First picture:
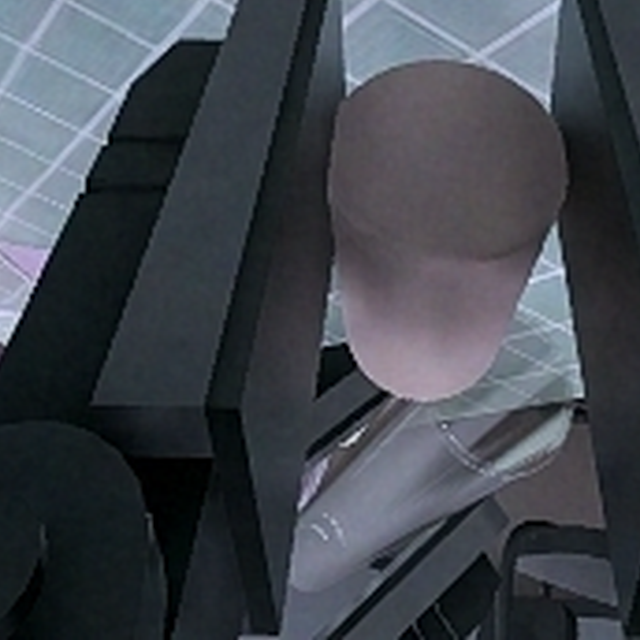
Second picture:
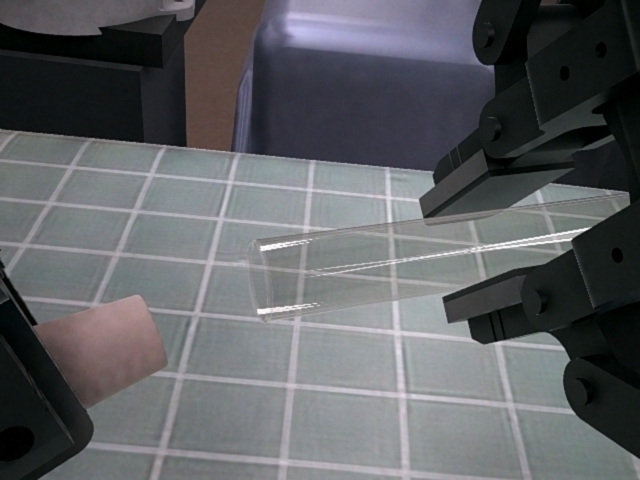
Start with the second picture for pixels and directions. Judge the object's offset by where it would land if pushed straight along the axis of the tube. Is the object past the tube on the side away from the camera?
No
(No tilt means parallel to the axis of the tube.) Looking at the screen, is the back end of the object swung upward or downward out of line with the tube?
downward
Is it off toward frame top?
No
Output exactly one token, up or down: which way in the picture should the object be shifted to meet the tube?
up
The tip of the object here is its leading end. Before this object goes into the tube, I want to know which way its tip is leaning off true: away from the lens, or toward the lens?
Away from the lens
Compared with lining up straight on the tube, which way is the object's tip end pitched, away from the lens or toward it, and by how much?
Away from the lens, 2°
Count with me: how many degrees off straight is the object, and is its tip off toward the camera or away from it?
2 degrees, away from the camera.
